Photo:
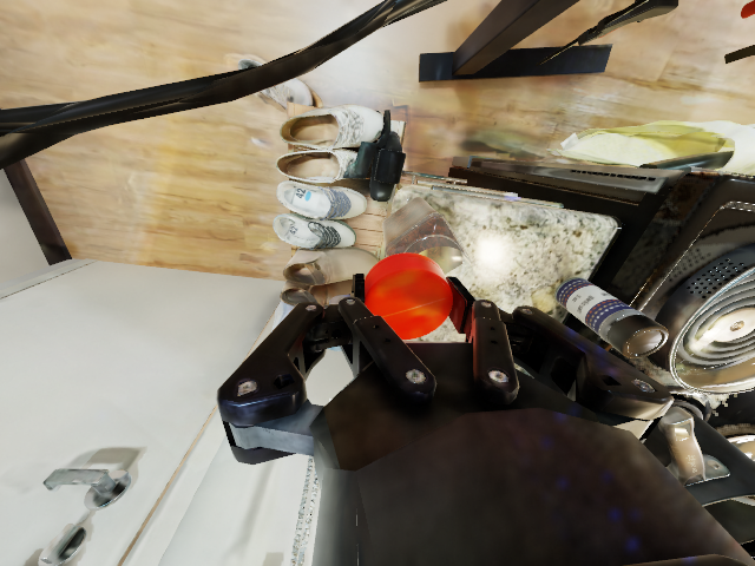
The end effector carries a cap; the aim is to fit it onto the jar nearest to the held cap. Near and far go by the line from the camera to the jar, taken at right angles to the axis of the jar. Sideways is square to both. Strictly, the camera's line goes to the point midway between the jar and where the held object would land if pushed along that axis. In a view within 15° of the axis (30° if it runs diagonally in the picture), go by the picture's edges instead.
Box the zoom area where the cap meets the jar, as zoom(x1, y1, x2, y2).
zoom(270, 170, 490, 390)
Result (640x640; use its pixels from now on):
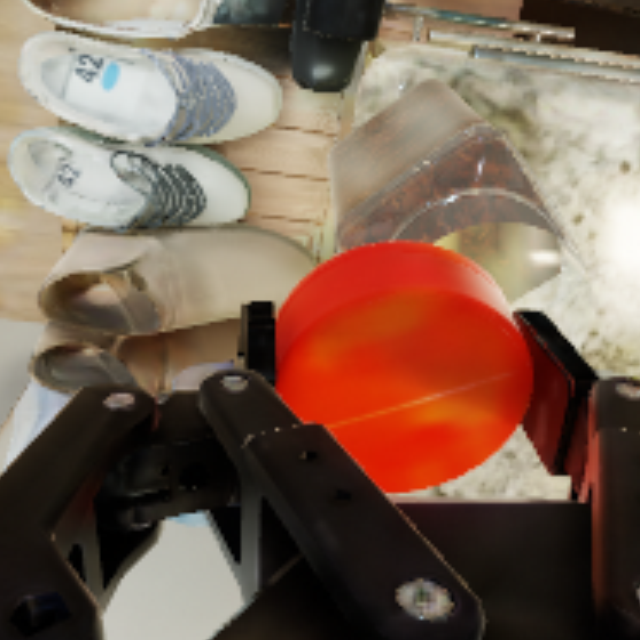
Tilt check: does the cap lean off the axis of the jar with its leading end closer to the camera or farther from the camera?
closer
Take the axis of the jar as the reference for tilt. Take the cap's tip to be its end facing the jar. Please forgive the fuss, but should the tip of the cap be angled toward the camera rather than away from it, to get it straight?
No
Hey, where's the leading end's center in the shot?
(390, 345)
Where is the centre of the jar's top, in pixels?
(489, 318)
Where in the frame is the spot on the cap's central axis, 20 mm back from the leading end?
(403, 398)
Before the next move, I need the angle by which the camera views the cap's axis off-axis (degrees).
35.5 degrees
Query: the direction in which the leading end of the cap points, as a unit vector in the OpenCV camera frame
[-0.05, -0.54, 0.84]
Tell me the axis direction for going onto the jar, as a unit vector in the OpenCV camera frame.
[-0.02, -0.47, 0.88]
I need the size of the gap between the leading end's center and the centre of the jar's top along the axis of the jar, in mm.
8.8 mm
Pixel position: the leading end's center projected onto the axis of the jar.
(498, 335)
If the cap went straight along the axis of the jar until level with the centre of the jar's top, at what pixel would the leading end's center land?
(386, 327)
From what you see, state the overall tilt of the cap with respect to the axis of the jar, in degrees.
5.4 degrees
